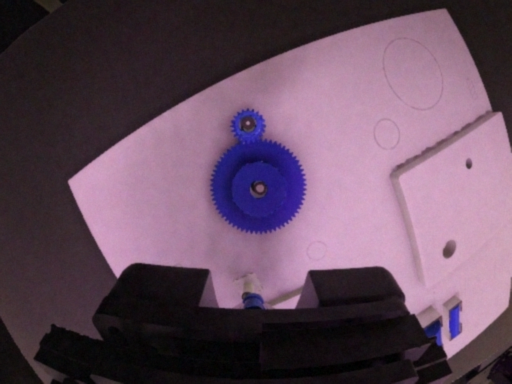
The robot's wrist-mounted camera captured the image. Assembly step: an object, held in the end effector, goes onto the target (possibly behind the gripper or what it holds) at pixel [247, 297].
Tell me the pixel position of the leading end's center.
(253, 301)
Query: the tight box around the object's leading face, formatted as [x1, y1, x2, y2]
[242, 292, 263, 310]
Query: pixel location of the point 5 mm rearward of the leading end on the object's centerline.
(253, 305)
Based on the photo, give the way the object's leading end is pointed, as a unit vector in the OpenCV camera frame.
[-0.01, -0.13, 0.99]
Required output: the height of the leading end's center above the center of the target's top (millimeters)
3.0
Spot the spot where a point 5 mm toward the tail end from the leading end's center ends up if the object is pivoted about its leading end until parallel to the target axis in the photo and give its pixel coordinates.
(253, 305)
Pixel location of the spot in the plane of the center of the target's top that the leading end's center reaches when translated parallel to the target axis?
(253, 299)
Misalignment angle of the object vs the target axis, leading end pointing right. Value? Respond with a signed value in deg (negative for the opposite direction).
-1
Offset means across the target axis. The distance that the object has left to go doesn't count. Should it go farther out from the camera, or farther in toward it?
Farther in toward the camera, 1.6 mm.
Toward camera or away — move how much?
1.6 mm toward the camera.
